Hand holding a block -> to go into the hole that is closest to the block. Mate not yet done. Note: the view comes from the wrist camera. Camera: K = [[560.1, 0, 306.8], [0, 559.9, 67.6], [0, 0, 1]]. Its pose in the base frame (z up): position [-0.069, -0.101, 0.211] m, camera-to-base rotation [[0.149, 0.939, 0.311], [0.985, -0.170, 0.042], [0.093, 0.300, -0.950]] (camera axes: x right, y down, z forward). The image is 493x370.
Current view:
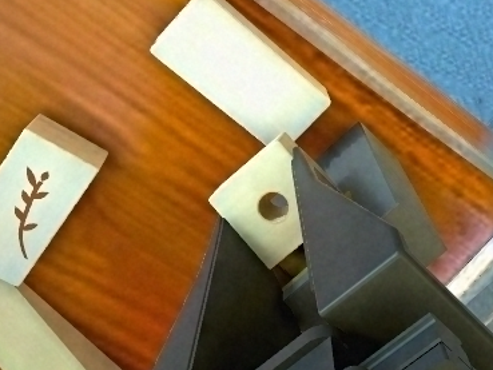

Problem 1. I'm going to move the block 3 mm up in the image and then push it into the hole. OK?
Not yet. That move goes the wrong way. Tilt the block's rear end 7.9° down in the image and 15.6° towards the camera, pivoting on its leading end. Move the block 3 mm down in the image. Then push it straight in.
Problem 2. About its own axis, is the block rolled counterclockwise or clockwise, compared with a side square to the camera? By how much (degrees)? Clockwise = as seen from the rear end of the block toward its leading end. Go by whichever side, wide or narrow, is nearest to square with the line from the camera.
Clockwise, 19.5°
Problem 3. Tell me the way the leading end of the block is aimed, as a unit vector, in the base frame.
[0.80, 0.52, 0.30]
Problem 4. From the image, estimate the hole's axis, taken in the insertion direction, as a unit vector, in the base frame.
[0.82, 0.57, 0.00]
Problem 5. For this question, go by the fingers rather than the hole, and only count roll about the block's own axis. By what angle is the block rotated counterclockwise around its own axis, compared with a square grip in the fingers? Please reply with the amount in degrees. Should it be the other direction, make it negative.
1.1
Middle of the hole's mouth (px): (309, 245)
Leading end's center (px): (307, 233)
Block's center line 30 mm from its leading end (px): (246, 164)
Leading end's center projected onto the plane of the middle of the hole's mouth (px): (314, 239)
